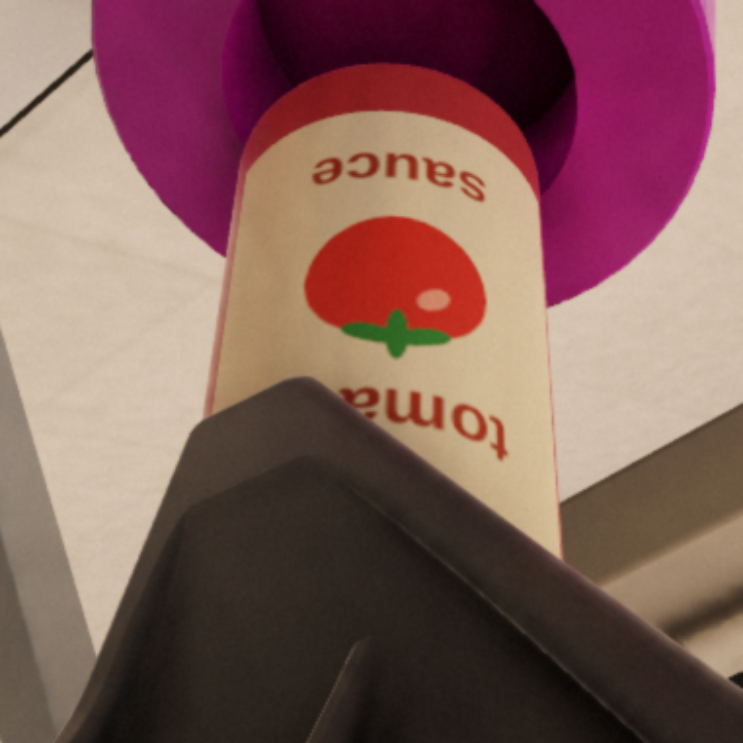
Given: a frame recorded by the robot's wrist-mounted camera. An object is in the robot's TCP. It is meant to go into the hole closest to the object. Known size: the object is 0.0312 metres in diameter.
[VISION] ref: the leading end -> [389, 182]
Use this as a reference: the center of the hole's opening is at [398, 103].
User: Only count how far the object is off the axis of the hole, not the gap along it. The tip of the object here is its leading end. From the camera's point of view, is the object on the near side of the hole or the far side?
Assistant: The far side.

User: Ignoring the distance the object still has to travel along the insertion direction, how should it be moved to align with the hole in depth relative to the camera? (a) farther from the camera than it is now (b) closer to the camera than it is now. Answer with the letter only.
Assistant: b

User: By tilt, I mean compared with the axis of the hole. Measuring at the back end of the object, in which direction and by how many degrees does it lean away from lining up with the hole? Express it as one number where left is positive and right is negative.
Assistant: -7°

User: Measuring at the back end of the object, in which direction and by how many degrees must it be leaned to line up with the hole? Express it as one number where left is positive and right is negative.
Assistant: +7°
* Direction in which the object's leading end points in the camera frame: [-0.01, -0.77, 0.63]
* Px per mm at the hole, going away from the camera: 8.2
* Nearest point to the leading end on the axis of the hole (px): [395, 117]
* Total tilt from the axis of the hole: 7°
